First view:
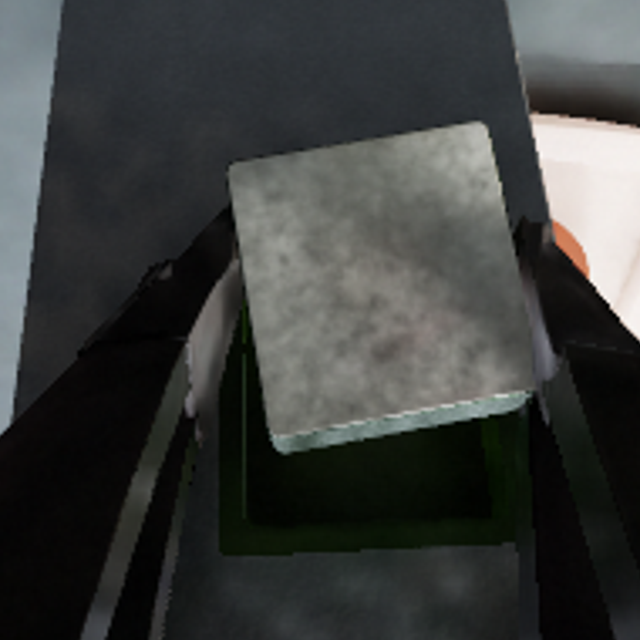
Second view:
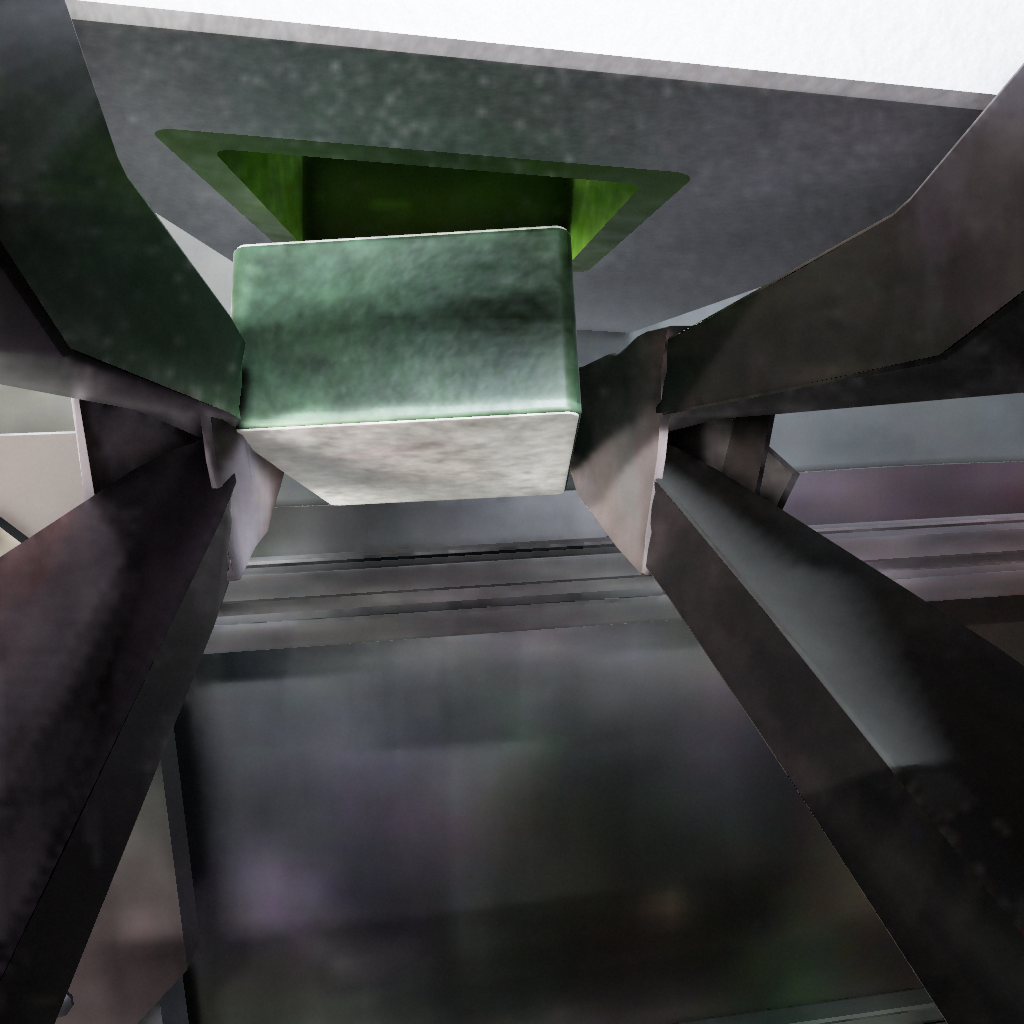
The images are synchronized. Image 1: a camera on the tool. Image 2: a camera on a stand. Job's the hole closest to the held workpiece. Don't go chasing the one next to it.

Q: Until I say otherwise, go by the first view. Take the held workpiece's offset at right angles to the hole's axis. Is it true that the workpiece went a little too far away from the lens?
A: Yes
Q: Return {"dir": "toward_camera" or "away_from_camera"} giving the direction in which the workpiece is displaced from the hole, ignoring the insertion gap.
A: {"dir": "away_from_camera"}
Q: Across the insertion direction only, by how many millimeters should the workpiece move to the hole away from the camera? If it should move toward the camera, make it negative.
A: -10.6 mm
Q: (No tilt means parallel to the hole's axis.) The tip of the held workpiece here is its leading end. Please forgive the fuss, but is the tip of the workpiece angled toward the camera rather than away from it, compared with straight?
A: No
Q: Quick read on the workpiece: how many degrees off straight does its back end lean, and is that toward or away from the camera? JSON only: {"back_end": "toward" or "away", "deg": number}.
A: {"back_end": "toward", "deg": 21}
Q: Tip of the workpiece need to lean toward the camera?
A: Yes
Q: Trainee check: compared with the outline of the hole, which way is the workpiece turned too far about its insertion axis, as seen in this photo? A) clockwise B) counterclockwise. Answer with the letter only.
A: B
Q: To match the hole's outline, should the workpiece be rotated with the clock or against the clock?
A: with
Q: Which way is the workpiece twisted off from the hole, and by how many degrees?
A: Counterclockwise, 7°
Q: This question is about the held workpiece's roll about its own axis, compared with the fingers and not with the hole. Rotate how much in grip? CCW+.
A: -14°
